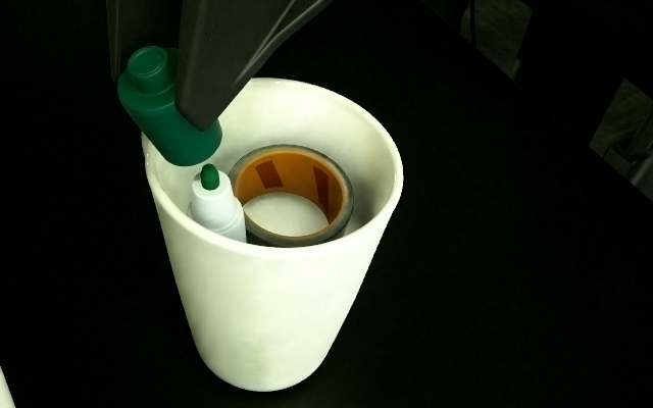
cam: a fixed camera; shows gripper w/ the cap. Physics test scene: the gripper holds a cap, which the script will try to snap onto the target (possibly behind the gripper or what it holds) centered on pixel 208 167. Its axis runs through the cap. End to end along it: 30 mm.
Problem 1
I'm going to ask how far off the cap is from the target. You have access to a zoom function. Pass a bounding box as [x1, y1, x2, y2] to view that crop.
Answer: [100, 20, 300, 220]
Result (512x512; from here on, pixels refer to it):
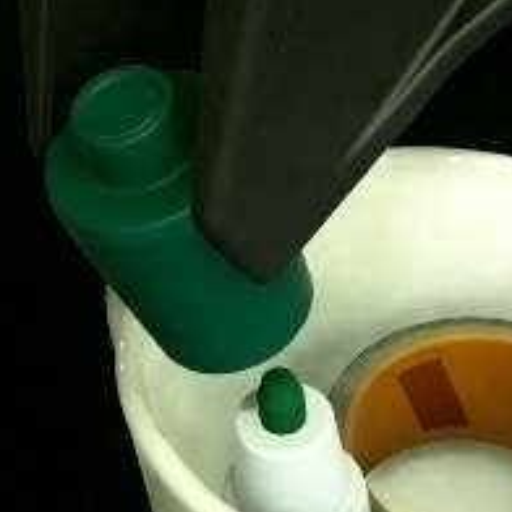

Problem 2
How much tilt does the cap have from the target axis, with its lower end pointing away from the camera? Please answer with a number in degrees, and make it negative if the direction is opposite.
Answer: +11

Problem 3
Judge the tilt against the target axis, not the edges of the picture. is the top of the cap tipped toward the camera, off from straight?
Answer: yes

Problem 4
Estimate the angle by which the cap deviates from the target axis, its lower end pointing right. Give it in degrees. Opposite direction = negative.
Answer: +17

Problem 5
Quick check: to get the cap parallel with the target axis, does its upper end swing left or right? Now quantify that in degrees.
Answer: right, 17 degrees

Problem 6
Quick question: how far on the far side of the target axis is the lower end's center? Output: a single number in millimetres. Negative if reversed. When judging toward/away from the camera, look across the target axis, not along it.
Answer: -0.5
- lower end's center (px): (234, 307)
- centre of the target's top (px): (279, 375)
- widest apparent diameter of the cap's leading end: 169 px
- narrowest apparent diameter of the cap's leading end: 127 px
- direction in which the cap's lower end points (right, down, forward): [0.16, 0.49, 0.86]
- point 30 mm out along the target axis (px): (274, 149)
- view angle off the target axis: 45 degrees

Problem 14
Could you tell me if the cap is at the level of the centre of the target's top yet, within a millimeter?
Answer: no
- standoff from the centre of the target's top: 10.6 mm
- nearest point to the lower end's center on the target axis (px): (277, 302)
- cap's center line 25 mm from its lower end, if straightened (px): (225, 104)
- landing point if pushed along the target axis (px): (238, 380)
